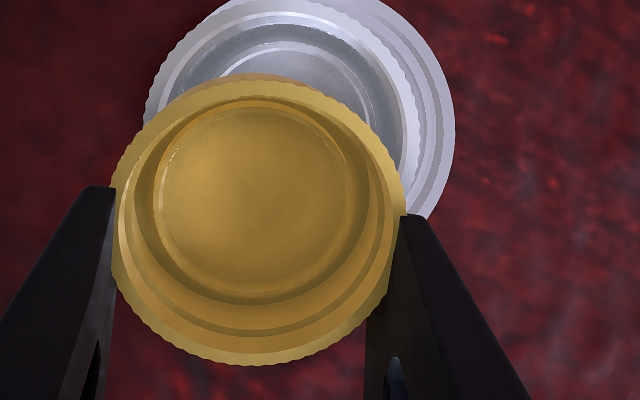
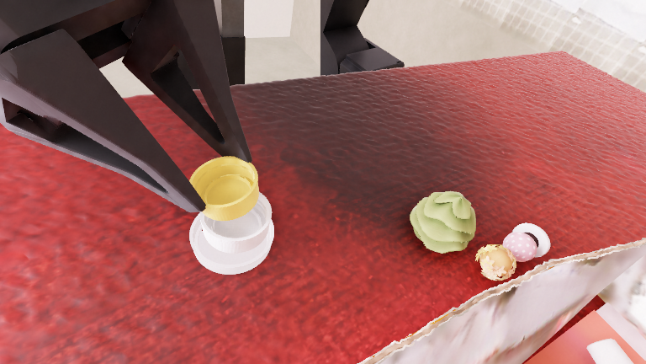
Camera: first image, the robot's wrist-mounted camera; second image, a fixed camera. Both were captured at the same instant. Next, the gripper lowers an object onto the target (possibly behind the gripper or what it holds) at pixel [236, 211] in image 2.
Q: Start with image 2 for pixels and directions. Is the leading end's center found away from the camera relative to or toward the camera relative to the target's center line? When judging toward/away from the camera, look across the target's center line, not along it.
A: away
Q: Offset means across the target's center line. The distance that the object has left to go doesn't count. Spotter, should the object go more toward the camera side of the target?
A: Yes
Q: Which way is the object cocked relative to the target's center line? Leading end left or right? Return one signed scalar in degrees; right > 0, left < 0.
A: 11
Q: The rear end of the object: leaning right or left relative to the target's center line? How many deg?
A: left, 11°
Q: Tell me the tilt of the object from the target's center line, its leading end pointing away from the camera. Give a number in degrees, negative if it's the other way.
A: 2
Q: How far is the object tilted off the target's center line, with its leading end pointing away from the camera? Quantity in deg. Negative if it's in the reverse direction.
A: 2
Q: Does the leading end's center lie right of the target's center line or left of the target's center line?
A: left
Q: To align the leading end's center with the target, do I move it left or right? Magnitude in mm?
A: right, 3 mm
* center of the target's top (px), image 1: (280, 140)
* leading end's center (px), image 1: (253, 194)
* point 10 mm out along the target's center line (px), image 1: (275, 149)
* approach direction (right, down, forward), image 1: [0.00, -0.17, 0.99]
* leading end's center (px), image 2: (229, 197)
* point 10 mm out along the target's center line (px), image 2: (236, 198)
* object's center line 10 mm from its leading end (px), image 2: (225, 184)
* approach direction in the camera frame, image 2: [-0.19, 0.69, 0.70]
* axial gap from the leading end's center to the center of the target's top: 4 mm
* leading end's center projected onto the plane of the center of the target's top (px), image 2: (229, 202)
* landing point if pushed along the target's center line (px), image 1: (256, 189)
